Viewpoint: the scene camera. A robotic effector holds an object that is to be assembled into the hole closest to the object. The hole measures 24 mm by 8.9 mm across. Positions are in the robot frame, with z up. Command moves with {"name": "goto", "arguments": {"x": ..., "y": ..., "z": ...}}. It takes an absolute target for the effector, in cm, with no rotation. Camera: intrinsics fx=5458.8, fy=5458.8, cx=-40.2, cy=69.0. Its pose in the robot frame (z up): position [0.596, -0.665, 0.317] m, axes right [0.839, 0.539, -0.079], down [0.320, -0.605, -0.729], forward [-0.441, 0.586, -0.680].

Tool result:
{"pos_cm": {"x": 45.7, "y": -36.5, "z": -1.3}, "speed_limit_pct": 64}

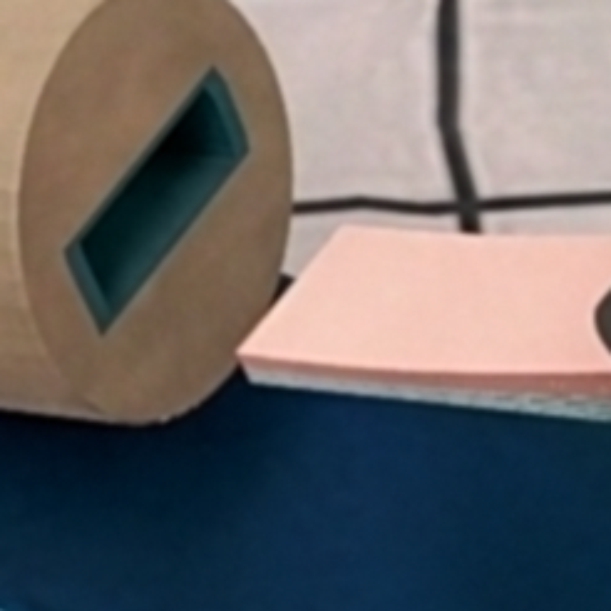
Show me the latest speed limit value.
64%
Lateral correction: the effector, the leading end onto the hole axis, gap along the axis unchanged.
{"name": "goto", "arguments": {"x": 45.5, "y": -35.8, "z": -0.8}}
